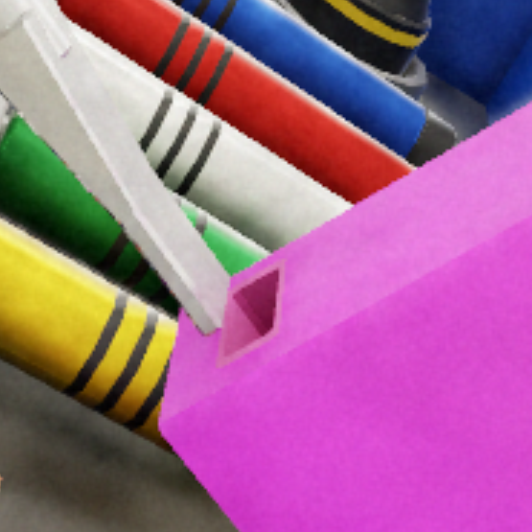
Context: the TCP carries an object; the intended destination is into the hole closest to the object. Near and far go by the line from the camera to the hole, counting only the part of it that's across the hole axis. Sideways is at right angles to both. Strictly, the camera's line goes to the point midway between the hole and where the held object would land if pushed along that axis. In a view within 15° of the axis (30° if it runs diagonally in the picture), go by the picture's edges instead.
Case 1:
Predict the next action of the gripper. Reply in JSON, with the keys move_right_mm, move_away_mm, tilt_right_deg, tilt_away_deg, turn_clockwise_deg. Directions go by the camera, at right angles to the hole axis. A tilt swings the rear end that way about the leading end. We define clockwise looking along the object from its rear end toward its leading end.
{"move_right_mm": 2.1, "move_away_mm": 1.9, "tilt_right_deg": 0, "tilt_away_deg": -1, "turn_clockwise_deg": 0}
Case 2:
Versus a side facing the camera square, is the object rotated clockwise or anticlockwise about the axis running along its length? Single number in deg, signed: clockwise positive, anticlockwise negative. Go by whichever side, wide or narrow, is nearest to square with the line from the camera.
19
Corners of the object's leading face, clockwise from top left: x=213, y=291, x=233, y=279, x=225, y=329, x=203, y=341
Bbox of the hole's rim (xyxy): [222, 266, 280, 359]
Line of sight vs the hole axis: 70°
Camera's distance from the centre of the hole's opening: 14.6 cm
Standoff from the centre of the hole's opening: 2.4 mm
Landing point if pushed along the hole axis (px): x=236, y=333
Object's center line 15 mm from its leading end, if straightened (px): x=101, y=150
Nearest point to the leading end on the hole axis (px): x=234, y=287
